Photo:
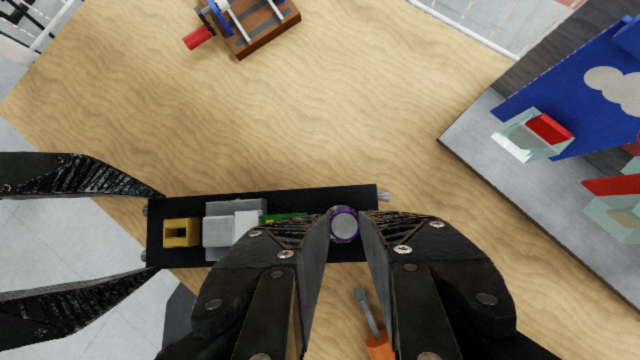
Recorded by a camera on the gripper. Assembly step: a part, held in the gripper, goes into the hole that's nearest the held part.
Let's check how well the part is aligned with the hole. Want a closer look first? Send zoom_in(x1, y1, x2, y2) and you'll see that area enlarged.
zoom_in(290, 170, 390, 270)
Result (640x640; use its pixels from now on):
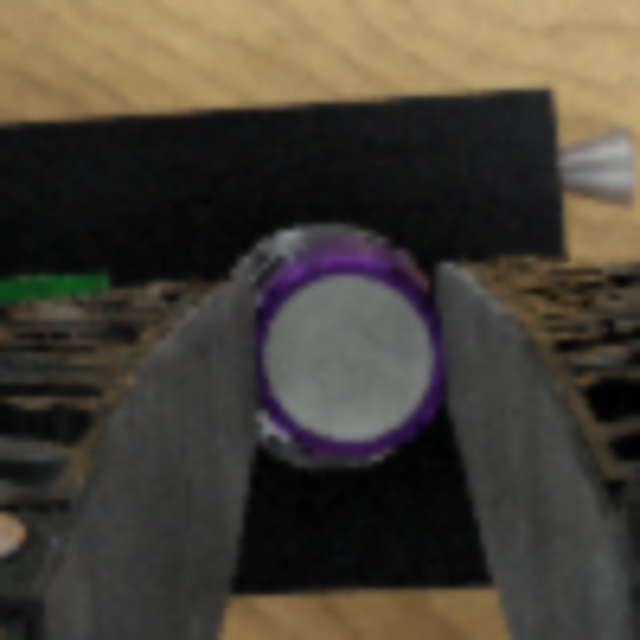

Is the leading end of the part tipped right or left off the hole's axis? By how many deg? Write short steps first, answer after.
Leading end at (348, 332)
10 mm back along its center line: (347, 358)
If it were straight, that would be at (347, 337)
The difference has a component of 0.1 px right
At about 11.51 px/mm, that's 0.1 / 11.51 = 0.0 mm
Its back end leans asin(0.0 / 10) = 0° that way
=> 0 degrees

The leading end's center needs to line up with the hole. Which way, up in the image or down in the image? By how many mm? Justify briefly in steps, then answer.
Leading end at (348, 332), hole at (326, 346)
Gap along the axis ≈ 2.7 mm
Pushed straight in, it lands at (348, 330)
Its miss has a component of 15.5 px up in the image
Scale that way ≈ 10.64 px/mm
Offset = 15.5 / 10.64 = 1.5 mm
=> 1.5 mm down

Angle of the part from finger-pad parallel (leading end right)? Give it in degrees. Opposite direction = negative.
0

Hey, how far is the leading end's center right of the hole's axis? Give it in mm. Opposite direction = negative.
+2.1
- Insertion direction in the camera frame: [0.10, 0.12, 0.99]
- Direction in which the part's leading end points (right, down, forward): [0.10, -0.06, 0.99]
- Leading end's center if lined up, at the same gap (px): (326, 347)
